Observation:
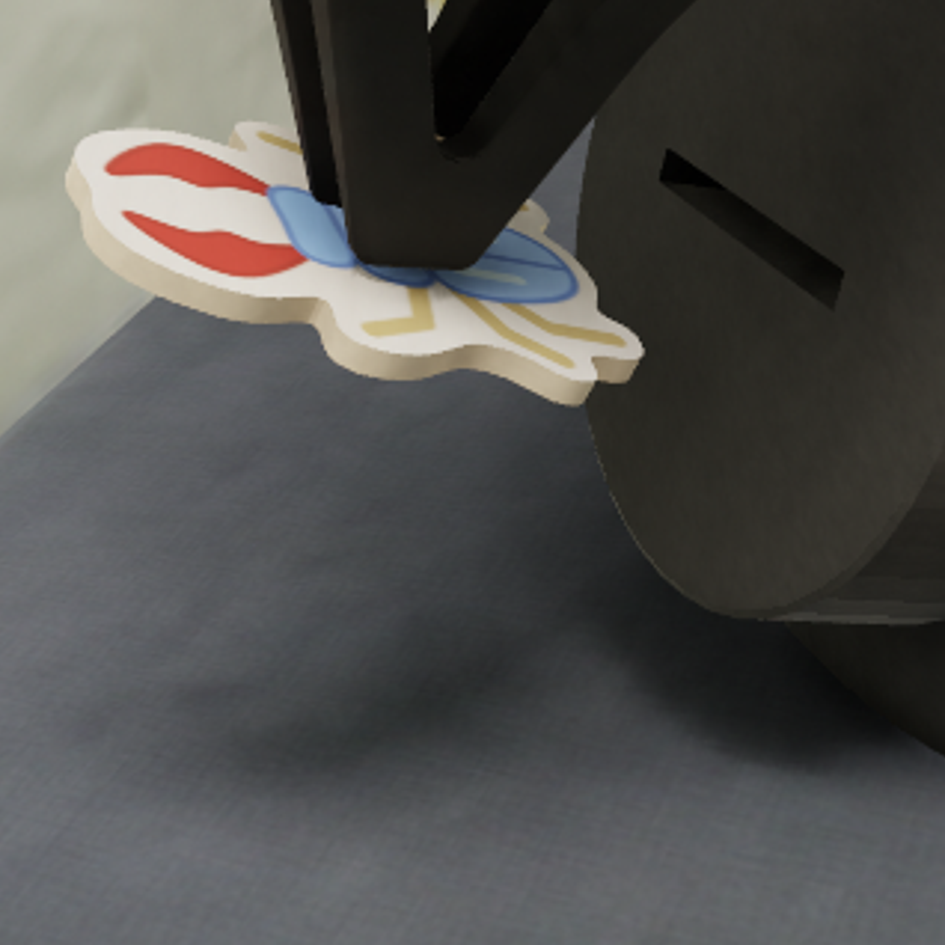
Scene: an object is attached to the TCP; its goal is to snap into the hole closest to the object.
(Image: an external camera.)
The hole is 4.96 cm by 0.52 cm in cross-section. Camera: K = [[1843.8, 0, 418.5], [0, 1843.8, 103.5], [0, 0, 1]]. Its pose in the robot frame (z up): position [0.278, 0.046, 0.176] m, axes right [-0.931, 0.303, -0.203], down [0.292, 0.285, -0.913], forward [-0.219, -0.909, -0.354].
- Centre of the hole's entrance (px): (742, 221)
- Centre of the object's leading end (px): (584, 284)
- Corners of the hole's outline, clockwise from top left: (667, 146), (845, 271), (833, 312), (658, 181)
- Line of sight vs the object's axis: 55°
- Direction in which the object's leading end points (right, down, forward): [0.85, 0.18, 0.49]
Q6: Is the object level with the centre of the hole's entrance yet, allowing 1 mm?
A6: No
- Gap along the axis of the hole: 25 mm
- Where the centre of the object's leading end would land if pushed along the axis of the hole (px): (757, 303)
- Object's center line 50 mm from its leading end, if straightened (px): (192, 241)
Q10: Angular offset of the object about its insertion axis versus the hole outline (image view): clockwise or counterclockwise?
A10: clockwise
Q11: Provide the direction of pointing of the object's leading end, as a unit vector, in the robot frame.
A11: [-0.85, -0.13, -0.51]
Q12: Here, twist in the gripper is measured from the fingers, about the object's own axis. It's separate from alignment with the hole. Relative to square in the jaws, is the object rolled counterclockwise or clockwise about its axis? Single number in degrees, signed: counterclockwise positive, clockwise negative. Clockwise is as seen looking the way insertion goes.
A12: -8
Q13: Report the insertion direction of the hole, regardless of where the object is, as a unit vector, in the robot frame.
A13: [-0.90, 0.00, -0.43]
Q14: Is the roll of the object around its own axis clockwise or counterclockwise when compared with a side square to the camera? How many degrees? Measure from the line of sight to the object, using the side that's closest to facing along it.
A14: Clockwise, 30°
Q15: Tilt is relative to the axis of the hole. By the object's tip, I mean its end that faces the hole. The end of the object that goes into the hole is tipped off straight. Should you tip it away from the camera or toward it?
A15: toward
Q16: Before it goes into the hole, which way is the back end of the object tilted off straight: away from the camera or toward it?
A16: The back end is tilted 9° toward the camera.
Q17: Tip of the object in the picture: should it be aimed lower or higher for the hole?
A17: higher
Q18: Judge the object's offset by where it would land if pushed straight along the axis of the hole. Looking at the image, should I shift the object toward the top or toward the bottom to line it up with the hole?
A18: Shift it toward the top of the image.
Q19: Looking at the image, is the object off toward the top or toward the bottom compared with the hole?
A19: It's off toward the bottom of the image.
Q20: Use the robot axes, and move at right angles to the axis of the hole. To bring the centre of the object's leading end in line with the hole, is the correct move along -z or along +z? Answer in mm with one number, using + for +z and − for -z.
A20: 7
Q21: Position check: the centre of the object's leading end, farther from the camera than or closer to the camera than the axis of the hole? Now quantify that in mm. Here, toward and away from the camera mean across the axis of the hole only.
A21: Closer, 6 mm
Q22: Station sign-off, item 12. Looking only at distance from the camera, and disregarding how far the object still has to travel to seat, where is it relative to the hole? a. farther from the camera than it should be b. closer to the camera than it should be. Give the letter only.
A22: b
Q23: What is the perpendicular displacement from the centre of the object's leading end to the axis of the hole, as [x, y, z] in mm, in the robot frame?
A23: [-3.5, -8.5, 7.3]
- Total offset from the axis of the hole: 12 mm
